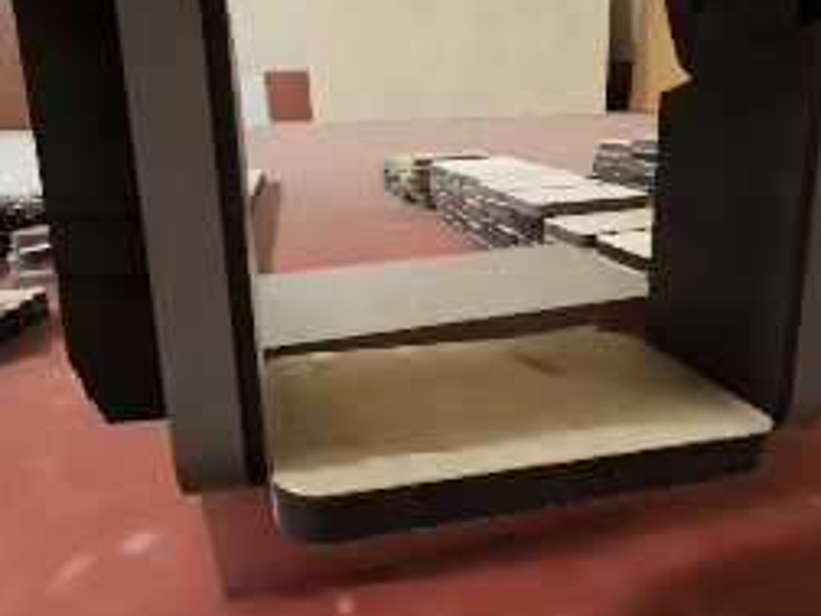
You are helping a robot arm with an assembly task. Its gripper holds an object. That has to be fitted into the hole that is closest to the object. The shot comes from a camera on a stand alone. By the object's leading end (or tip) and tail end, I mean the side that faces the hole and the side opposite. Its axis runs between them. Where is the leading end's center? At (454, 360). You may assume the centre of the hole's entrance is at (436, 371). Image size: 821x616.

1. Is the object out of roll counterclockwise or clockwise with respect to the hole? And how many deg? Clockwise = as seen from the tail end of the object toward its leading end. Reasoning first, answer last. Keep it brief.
Across its leading end, its midline runs from (266, 376) to (613, 346)
Matched to the hole, that would run from (268, 389) to (614, 335)
So it's rolled about 4° clockwise
So: Clockwise, 4 degrees
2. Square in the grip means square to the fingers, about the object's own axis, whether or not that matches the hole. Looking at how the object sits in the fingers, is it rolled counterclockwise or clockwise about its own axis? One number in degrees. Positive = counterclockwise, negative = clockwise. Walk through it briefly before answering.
Across its leading end, its midline runs from (266, 376) to (613, 346)
Square in the fingers, that would run from (266, 375) to (612, 347)
So it's rolled about 0°
So: 0
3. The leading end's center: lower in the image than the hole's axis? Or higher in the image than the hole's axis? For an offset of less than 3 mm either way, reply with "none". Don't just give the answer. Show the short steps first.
Leading end at (454, 360), hole at (436, 371)
Gap along the axis ≈ 7.5 mm
Pushed straight in, it lands at (436, 339)
Its miss has a component of 31.8 px up in the image
Scale that way ≈ 6.75 px/mm
Offset = 31.8 / 6.75 = 4.7 mm
So: Higher
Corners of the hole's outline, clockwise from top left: (247, 376), (597, 323), (592, 367), (256, 425)
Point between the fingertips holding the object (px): (504, 394)
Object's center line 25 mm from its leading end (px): (547, 462)
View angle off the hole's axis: 30 degrees
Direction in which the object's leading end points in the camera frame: [-0.31, -0.43, 0.85]
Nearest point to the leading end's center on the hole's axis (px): (454, 394)
